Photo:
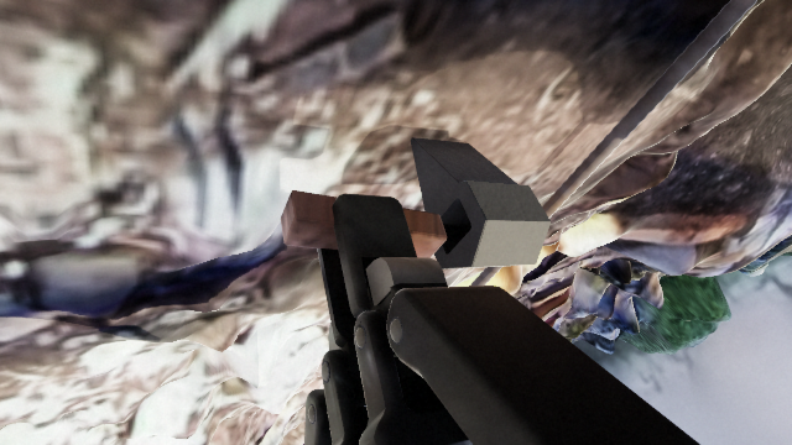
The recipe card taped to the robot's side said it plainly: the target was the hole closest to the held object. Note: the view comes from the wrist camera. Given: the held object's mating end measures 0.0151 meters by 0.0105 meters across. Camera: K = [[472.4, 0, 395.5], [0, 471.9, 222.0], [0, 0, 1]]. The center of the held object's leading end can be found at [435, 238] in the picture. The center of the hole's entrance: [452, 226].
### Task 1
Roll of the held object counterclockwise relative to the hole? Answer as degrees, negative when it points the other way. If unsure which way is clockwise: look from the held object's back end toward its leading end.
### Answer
-3

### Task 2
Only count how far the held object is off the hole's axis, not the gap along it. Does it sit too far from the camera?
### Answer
No.

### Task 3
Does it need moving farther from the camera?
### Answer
Yes.

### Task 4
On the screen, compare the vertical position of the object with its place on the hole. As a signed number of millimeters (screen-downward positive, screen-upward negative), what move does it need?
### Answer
-4.3 mm

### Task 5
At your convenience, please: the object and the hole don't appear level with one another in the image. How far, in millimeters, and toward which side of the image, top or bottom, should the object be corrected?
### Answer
Toward the top, 4.3 mm

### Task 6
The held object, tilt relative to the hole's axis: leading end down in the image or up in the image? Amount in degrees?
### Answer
Down, 6°

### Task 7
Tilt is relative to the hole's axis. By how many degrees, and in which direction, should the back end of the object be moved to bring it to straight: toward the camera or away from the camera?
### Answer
4°, toward the camera

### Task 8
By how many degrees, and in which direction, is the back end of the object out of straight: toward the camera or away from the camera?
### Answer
4°, away from the camera
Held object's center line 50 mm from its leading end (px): [293, 221]
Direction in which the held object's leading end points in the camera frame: [0.87, 0.11, 0.47]
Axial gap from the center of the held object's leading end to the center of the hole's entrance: 18.1 mm
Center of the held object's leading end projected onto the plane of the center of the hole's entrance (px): [475, 237]
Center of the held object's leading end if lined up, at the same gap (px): [414, 225]
